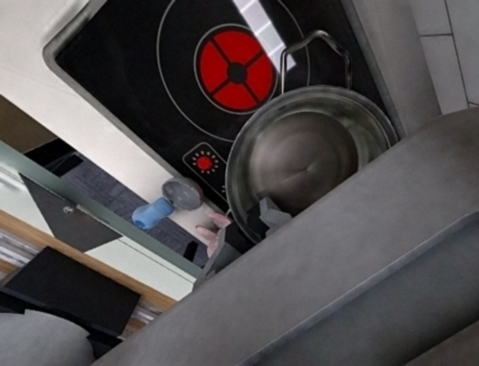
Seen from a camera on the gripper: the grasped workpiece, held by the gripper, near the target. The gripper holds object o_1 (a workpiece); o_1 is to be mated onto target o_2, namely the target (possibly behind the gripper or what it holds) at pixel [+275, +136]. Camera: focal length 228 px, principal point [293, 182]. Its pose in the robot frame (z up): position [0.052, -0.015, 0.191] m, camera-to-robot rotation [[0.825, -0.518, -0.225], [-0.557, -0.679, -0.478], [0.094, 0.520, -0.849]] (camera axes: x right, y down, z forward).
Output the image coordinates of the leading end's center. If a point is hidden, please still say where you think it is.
[306, 169]
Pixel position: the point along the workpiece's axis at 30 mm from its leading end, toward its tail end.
[320, 184]
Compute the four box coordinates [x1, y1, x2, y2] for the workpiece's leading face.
[245, 106, 361, 222]
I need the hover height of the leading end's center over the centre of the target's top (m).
0.054 m
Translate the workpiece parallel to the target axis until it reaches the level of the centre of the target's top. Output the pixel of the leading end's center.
[297, 140]
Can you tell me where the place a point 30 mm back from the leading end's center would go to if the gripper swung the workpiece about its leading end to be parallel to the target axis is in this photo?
[314, 194]
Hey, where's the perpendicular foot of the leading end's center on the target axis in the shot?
[278, 164]
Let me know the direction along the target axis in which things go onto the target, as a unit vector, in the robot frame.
[0.00, 0.00, -1.00]
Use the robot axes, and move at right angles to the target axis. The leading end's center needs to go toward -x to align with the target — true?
yes
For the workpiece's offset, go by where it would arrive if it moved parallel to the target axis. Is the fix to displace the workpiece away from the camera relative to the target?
No
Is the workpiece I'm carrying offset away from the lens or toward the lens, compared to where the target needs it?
It's offset away from the lens.
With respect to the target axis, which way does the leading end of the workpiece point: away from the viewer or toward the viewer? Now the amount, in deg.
away, 11.0°
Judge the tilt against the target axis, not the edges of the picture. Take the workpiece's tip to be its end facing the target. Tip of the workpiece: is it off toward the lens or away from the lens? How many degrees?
Away from the lens, 11.0°
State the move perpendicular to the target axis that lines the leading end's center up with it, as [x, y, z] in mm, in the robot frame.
[-13.0, 14.1, 0.0]
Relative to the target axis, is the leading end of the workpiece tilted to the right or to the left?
left
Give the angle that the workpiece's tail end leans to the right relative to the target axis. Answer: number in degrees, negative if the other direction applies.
8.2
